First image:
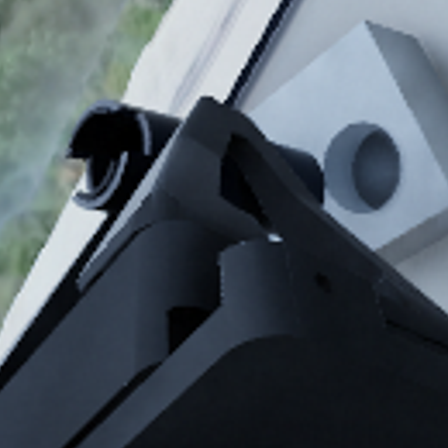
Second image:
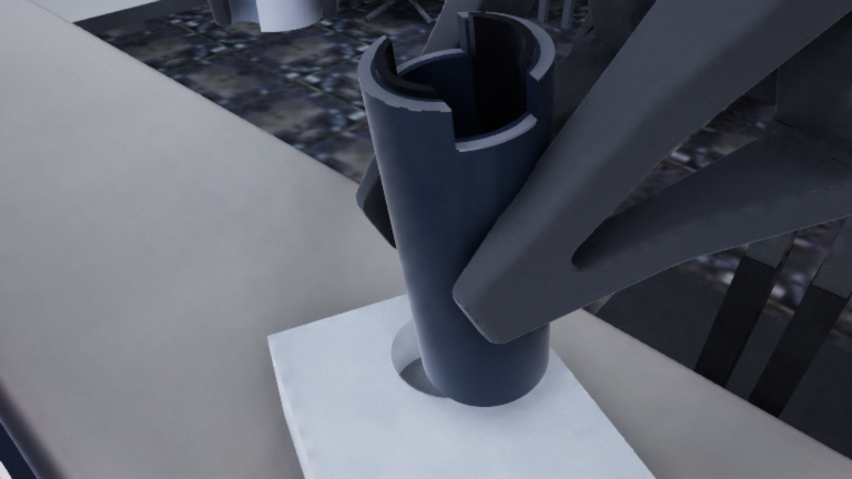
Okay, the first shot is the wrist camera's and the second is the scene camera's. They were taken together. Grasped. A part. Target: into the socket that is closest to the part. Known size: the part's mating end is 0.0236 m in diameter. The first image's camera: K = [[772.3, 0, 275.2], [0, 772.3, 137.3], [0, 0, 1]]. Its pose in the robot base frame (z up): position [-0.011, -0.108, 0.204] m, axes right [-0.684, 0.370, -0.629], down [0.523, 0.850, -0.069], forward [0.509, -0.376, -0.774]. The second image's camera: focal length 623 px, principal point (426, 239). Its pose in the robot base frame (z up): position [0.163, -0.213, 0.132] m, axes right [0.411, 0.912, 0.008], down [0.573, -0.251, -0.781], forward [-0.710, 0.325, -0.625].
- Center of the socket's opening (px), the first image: (360, 167)
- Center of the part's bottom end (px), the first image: (293, 194)
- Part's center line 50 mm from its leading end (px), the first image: (136, 162)
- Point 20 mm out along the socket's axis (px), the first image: (316, 164)
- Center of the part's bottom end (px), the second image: (485, 353)
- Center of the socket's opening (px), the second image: (448, 351)
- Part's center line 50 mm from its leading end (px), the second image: (461, 129)
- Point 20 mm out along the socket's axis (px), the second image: (451, 282)
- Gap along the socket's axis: 13.9 mm
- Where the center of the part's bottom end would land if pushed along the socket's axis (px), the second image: (480, 399)
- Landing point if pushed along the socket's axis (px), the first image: (324, 194)

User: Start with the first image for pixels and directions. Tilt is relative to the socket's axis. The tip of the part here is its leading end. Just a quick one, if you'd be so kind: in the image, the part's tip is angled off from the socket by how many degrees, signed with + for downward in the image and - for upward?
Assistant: +7°

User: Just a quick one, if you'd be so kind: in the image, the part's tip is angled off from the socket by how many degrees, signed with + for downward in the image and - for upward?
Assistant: +7°

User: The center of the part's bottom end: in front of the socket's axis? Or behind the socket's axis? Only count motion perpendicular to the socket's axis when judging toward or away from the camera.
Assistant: Behind

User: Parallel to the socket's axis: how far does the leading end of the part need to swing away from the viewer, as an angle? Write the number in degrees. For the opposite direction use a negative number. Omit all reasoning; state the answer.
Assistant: 6

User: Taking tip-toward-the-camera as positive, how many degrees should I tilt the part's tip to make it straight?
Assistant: -6 degrees

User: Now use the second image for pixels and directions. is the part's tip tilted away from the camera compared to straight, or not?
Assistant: yes
